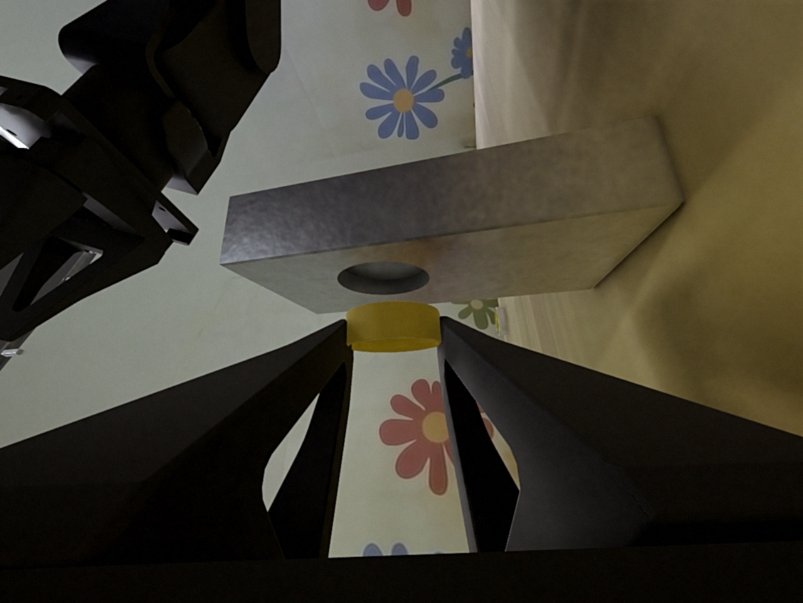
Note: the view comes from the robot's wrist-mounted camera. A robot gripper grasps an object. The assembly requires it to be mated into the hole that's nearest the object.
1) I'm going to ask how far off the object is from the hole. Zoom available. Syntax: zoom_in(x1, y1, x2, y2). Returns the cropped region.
zoom_in(300, 200, 480, 380)
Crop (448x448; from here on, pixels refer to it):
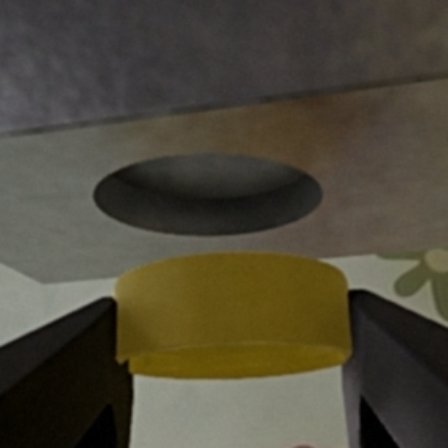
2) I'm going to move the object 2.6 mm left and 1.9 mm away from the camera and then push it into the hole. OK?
Yes. It's already straight, so go ahead.
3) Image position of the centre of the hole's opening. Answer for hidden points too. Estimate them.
(208, 200)
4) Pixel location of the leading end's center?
(230, 282)
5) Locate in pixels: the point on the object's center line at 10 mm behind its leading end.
(233, 361)
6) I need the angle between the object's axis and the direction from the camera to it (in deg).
75
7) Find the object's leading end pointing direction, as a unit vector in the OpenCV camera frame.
[-0.04, -0.96, 0.29]
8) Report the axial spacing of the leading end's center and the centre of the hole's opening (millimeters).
11.7
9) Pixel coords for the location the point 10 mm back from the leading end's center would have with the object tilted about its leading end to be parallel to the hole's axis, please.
(232, 361)
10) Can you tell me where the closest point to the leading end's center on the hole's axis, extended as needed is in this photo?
(209, 286)
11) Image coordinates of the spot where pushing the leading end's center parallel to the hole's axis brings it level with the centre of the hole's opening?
(229, 195)
